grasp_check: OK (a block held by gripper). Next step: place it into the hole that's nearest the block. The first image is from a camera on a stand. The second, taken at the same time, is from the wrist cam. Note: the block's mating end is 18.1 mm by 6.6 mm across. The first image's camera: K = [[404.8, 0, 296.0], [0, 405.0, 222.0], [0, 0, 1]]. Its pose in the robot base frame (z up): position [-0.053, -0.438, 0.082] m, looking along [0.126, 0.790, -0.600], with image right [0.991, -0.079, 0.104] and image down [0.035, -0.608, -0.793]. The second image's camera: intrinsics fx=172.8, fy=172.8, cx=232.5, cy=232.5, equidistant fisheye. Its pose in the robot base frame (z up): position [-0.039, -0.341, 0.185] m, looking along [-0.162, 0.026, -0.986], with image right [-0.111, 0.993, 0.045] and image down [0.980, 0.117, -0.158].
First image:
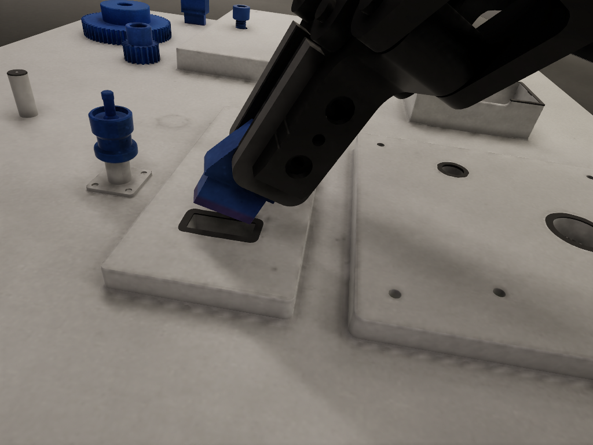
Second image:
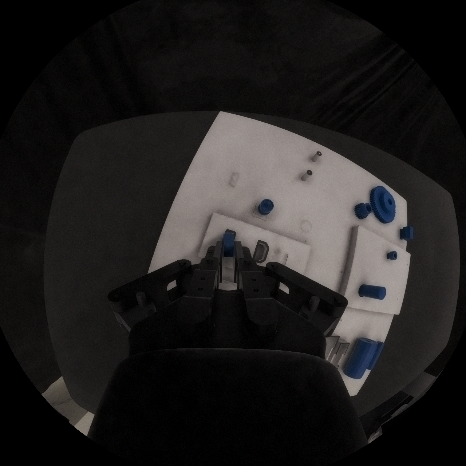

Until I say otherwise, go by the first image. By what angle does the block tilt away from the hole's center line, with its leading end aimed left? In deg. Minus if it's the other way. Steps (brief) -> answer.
Leading end at [222, 207]
10 mm back along its center line: [238, 181]
If it were straight, that would be at [221, 178]
The difference has a component of 16.5 px right
At about 3.62 px/mm, that's 16.5 / 3.62 = 4.6 mm
Its top leans asin(4.6 / 10) = 27° that way, so its leading end points left
Final answer: 27
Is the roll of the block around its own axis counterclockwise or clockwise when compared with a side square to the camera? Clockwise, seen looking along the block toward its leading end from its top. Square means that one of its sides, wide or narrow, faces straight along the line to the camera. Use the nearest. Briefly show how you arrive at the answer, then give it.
Across its leading end, its midline runs from [193, 196] to [248, 218]
Square to the camera, that would run from [195, 191] to [248, 223]
So it's rolled about 20° counterclockwise
Final answer: counterclockwise
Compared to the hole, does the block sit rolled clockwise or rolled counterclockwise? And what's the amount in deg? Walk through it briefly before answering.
Across its leading end, its midline runs from [193, 196] to [248, 218]
Matched to the hole, that would run from [194, 191] to [248, 223]
So it's rolled about 18° counterclockwise
Final answer: 18 degrees counterclockwise
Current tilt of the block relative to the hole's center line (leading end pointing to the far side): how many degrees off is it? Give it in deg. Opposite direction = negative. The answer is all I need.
-1
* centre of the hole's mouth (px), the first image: [221, 224]
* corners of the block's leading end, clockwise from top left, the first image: [193, 190], [247, 211], [250, 224], [193, 203]
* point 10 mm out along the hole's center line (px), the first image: [221, 197]
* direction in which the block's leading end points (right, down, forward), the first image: [-0.54, 0.72, 0.44]
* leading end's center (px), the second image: [228, 240]
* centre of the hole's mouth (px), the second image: [227, 241]
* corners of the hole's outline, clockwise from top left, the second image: [227, 231], [234, 233], [228, 251], [221, 248]
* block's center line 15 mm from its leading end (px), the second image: [228, 246]
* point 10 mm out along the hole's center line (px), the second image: [228, 239]
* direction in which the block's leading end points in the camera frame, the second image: [-0.04, -0.31, 0.95]
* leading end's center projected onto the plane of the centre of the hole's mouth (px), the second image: [228, 241]
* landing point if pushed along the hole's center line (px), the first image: [222, 224]
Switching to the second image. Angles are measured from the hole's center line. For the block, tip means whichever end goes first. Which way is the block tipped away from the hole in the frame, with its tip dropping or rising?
rising
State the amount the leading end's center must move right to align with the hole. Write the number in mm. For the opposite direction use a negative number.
-0.3
